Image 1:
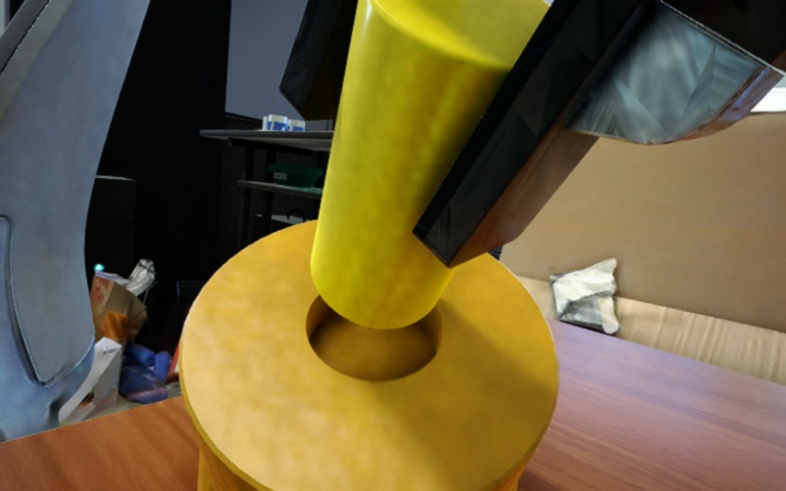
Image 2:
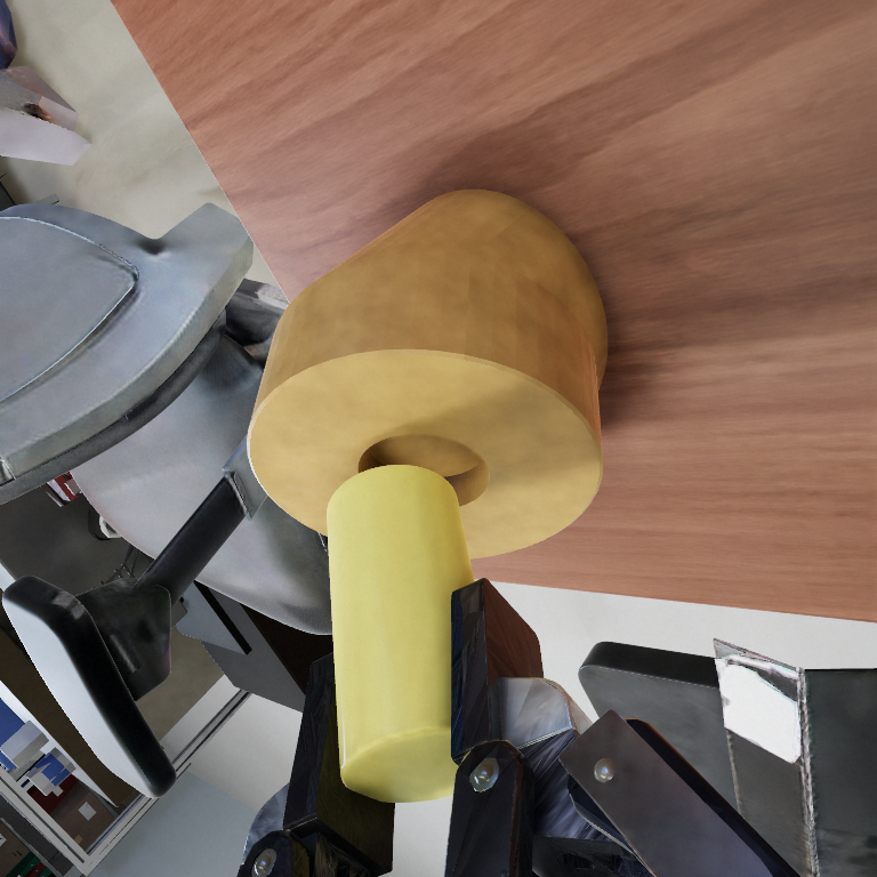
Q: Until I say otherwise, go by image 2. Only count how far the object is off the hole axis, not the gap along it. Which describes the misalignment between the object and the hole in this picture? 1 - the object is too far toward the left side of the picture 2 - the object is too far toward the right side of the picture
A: 1

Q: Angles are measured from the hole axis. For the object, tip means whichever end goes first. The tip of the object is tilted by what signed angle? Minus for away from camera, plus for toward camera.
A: -9°

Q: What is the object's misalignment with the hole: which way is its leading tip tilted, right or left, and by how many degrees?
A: Left, 11 degrees

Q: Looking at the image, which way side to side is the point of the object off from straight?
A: Left
